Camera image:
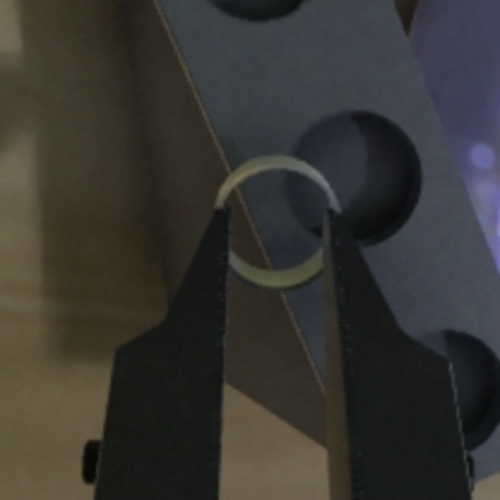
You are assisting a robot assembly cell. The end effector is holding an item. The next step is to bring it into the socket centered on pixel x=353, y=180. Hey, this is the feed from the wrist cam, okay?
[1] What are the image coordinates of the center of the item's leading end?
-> (275,216)
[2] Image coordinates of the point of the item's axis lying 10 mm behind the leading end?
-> (277,227)
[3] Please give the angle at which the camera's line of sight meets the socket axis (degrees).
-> 12.5°
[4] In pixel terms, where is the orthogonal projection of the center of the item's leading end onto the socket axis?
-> (364,186)
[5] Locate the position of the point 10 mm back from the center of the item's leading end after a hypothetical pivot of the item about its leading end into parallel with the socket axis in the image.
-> (282,225)
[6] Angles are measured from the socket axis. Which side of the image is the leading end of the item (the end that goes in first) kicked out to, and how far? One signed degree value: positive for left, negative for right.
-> -4.3°
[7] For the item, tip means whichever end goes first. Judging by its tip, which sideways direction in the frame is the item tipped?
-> Right
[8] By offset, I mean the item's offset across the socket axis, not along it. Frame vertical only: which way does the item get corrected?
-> Toward the top
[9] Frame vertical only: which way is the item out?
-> Toward the bottom
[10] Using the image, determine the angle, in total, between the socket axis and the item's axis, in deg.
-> 4.5°
